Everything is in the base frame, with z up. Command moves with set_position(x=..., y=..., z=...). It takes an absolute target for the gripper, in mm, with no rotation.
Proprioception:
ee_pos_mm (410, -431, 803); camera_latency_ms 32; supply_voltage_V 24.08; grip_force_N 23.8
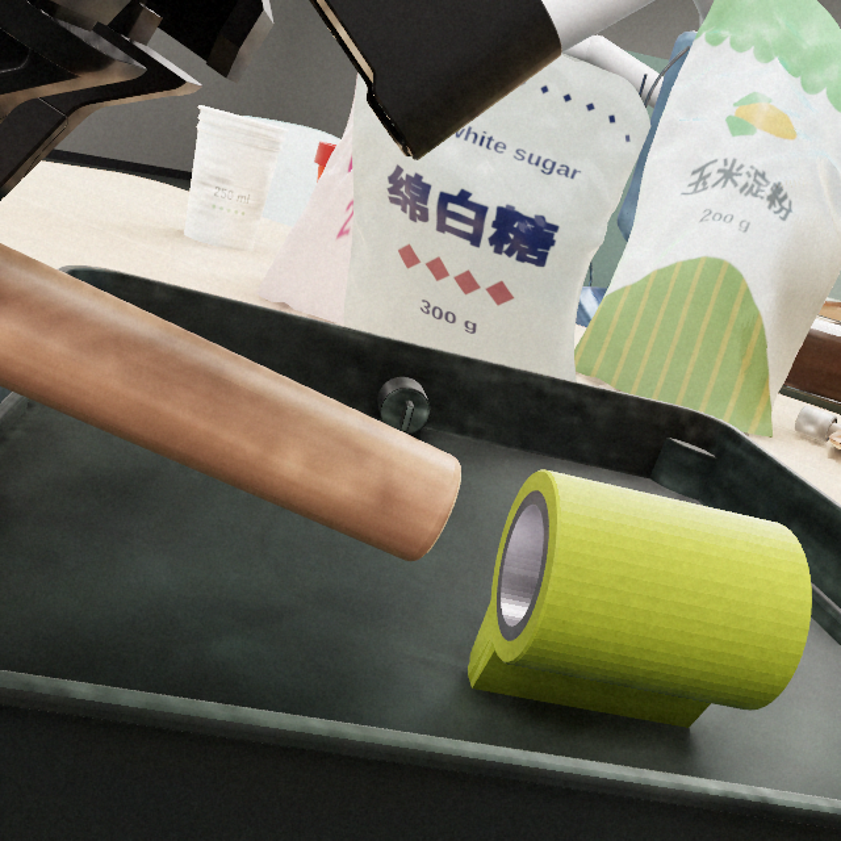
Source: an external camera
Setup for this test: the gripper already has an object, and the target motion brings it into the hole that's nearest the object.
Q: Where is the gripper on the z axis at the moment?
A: 803
